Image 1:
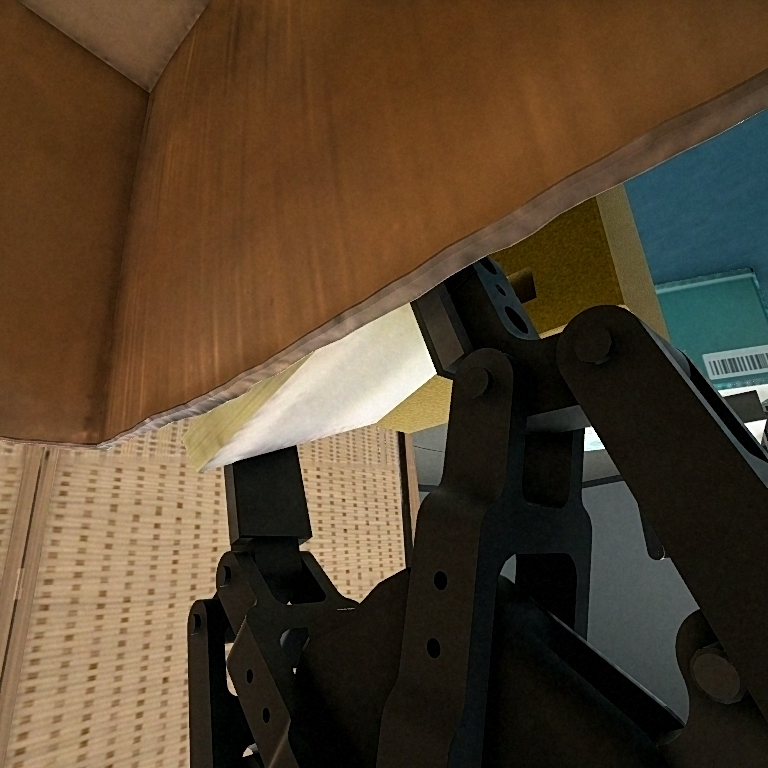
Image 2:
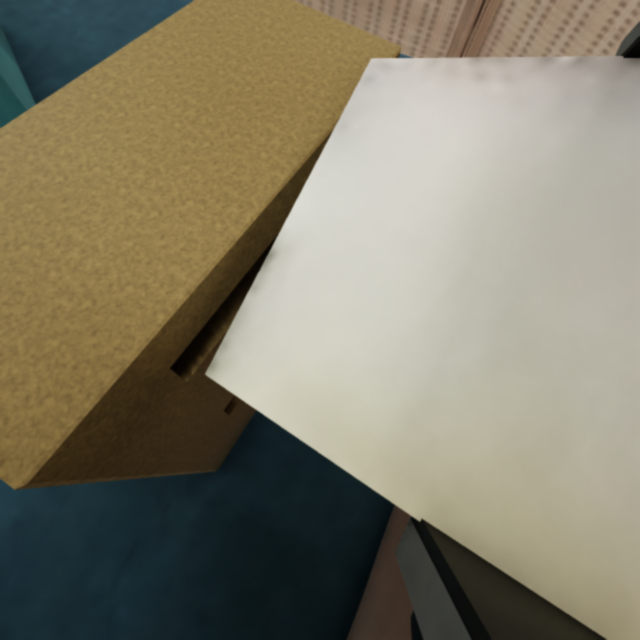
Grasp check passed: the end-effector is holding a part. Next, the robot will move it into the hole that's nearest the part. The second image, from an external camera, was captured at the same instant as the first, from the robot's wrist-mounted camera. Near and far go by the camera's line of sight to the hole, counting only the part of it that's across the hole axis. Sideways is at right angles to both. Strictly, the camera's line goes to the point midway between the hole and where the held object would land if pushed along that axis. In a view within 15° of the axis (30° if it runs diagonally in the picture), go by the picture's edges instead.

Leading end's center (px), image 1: (432, 357)
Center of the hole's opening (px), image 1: (442, 322)
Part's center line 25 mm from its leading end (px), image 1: (391, 361)
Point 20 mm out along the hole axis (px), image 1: (407, 303)
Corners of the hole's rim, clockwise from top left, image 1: (370, 340), (530, 265), (537, 297), (371, 367)
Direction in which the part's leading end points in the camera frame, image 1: [0.59, -0.09, 0.80]
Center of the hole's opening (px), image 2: (274, 254)
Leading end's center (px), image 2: (303, 222)
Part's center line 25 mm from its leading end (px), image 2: (417, 255)
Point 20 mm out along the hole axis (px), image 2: (343, 291)
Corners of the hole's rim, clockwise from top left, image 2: (347, 148), (341, 181), (186, 382), (169, 368)
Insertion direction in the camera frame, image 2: [-0.86, -0.49, 0.14]
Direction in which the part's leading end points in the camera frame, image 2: [-0.82, -0.36, 0.45]
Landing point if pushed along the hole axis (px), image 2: (274, 207)
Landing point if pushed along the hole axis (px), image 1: (444, 362)
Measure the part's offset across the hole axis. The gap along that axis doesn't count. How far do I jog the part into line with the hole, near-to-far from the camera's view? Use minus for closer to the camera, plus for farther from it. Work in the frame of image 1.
+10 mm
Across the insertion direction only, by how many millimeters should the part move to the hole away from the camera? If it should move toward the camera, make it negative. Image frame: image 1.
+10 mm
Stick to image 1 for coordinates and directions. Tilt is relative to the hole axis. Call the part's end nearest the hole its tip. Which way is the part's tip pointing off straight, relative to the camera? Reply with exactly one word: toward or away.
away
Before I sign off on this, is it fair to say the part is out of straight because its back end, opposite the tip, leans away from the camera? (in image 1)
No
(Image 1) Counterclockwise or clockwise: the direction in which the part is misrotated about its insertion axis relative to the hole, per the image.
counterclockwise
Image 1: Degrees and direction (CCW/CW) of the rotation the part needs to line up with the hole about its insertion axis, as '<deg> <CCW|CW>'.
18 CW
